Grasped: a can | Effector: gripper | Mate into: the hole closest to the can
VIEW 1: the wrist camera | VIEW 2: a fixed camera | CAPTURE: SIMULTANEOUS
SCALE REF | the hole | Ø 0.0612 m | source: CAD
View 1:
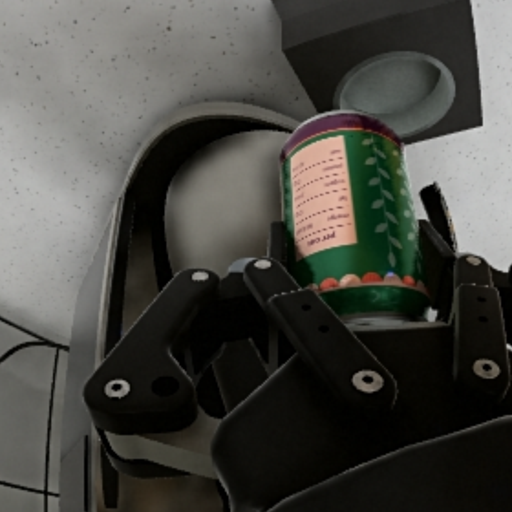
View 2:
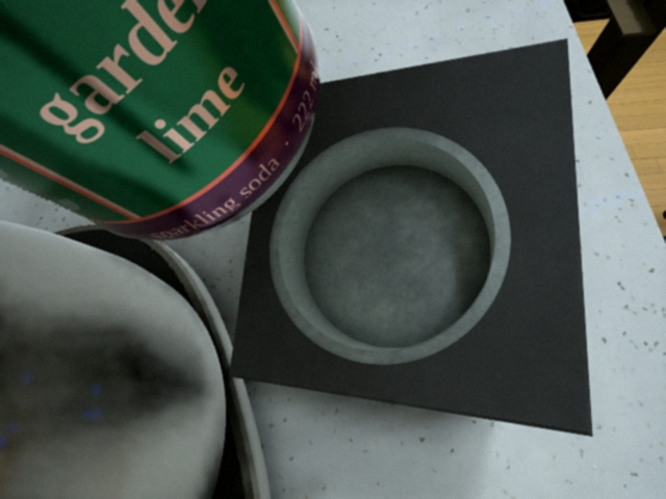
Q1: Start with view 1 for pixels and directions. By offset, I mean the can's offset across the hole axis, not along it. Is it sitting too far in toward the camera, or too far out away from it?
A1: Too far in toward the camera
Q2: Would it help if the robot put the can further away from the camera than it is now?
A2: Yes
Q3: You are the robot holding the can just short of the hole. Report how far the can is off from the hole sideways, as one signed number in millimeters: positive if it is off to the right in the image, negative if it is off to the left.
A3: -32.0 mm
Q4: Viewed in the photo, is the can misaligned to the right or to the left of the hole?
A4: Left
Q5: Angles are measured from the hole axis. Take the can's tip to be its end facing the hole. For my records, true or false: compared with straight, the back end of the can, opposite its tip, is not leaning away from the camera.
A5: True
